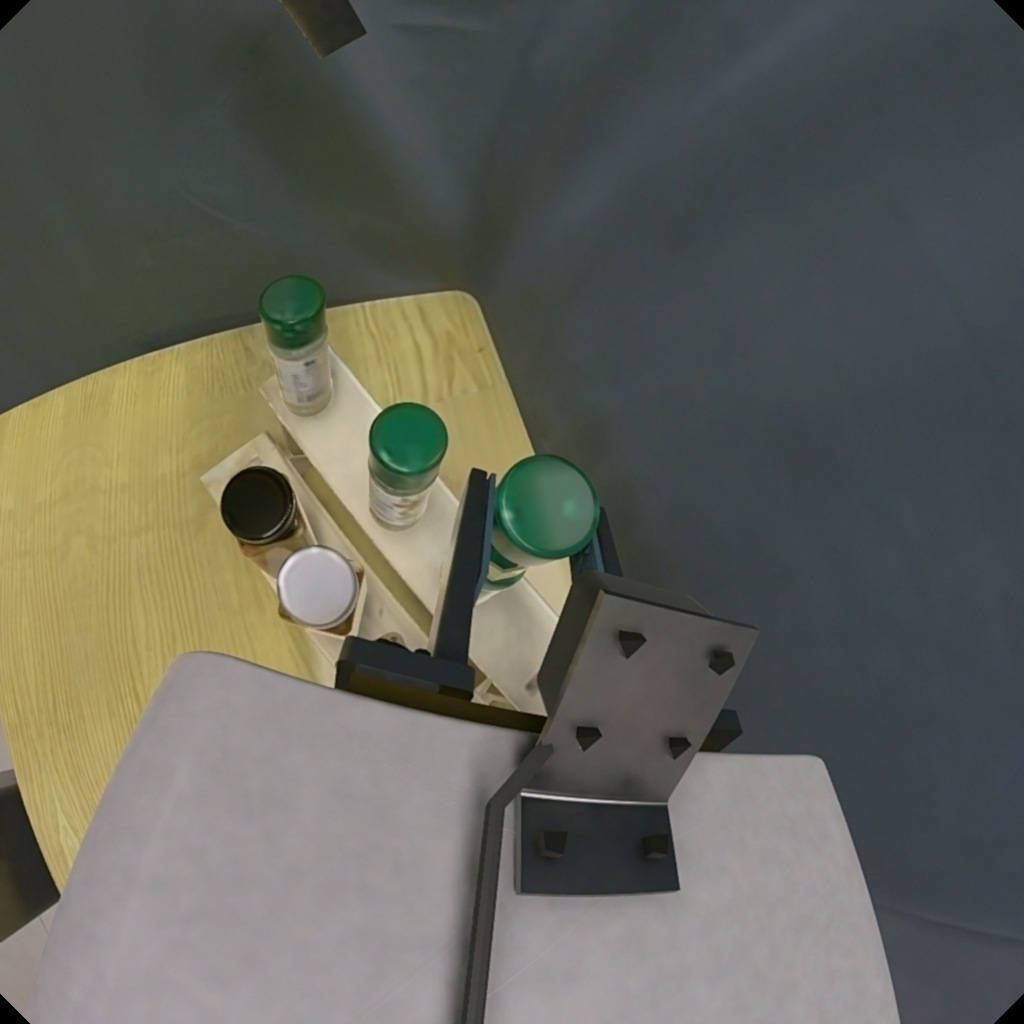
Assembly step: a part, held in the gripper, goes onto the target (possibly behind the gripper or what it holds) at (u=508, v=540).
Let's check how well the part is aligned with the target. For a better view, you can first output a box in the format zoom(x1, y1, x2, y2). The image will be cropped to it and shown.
zoom(410, 440, 590, 620)
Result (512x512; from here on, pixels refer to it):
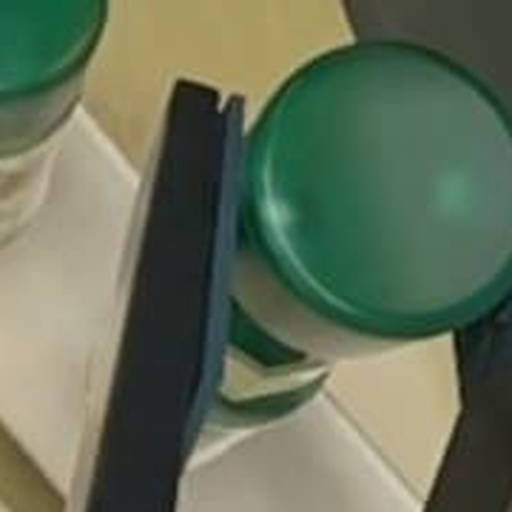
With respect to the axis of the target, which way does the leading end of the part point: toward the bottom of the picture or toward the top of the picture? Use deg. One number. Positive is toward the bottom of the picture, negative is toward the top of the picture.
-4
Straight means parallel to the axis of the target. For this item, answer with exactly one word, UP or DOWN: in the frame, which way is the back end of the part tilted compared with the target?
DOWN
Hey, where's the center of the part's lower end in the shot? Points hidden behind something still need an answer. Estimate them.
(342, 226)
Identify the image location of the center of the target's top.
(279, 285)
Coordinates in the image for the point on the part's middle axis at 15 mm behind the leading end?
(379, 199)
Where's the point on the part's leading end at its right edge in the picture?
(467, 236)
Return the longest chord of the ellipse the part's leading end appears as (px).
268 px
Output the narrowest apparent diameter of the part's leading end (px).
249 px
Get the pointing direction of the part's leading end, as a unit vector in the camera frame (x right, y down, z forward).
[-0.26, 0.23, 0.94]
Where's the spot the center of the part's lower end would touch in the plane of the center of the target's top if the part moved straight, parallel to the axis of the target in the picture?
(279, 285)
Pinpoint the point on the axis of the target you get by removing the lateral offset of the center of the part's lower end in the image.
(343, 226)
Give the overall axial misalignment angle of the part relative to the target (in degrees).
4°
